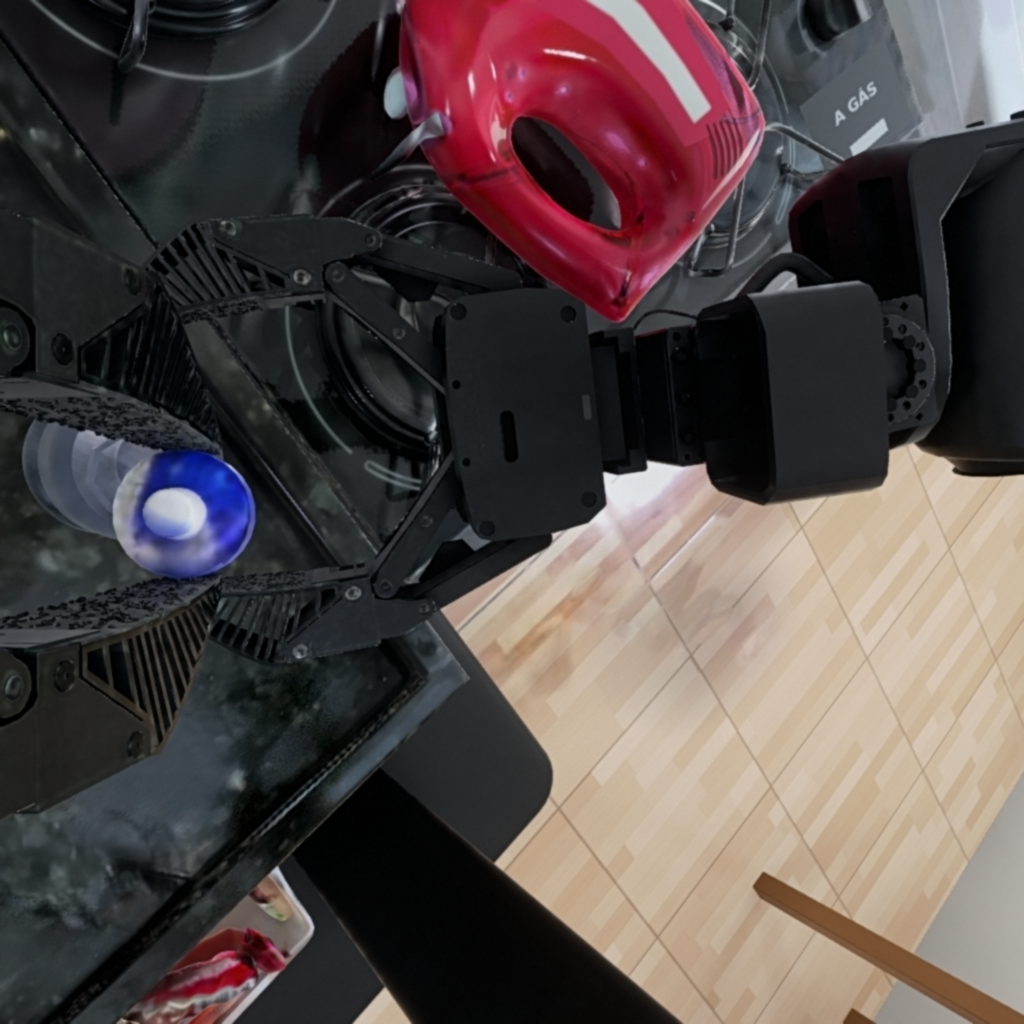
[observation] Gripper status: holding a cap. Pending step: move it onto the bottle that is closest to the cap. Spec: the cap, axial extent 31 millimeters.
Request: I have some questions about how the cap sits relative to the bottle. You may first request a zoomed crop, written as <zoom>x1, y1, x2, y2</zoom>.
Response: <zoom>30, 320, 350, 640</zoom>
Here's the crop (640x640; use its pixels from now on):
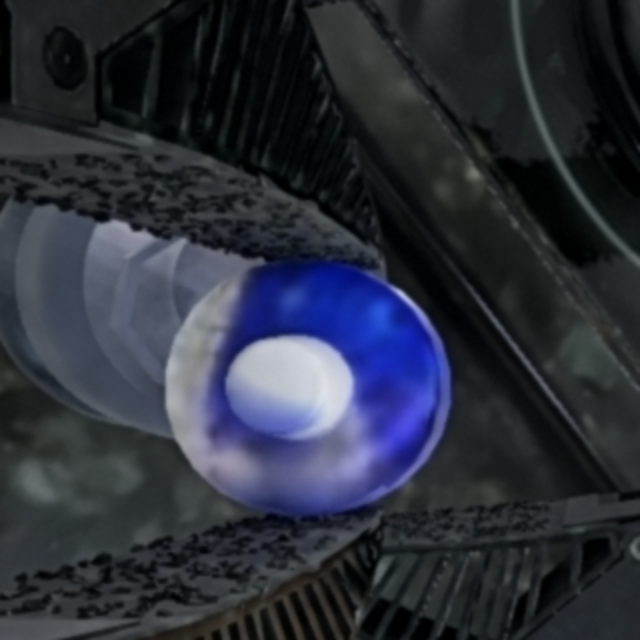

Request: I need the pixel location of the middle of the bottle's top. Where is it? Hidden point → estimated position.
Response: (216, 308)

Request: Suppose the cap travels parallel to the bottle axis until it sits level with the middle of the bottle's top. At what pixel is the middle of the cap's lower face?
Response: (279, 373)

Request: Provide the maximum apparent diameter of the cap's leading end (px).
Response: 258 px

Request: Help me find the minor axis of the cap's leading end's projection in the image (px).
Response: 242 px

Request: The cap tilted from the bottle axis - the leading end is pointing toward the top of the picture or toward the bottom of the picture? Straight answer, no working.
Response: down

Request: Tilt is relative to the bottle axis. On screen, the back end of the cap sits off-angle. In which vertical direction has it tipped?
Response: Up

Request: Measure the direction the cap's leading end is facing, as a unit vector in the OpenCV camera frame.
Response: [-0.21, 0.01, 0.98]

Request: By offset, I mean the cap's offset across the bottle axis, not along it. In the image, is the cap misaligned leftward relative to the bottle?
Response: No

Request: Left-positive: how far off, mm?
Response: -7.9 mm

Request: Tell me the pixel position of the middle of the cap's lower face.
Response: (324, 388)

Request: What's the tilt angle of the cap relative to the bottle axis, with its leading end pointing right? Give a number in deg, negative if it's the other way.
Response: 19

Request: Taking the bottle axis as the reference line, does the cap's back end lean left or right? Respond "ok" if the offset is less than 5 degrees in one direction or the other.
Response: left

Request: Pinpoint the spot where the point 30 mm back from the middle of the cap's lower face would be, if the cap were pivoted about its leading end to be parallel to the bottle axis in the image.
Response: (378, 405)

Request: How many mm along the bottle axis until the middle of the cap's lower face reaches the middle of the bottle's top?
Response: Unclear from nearly end-on: roughly 19 to 44 mm. A look from the side would help.

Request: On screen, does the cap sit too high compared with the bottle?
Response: No

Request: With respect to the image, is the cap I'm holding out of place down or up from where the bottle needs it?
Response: down

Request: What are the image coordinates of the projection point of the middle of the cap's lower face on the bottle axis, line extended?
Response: (253, 313)
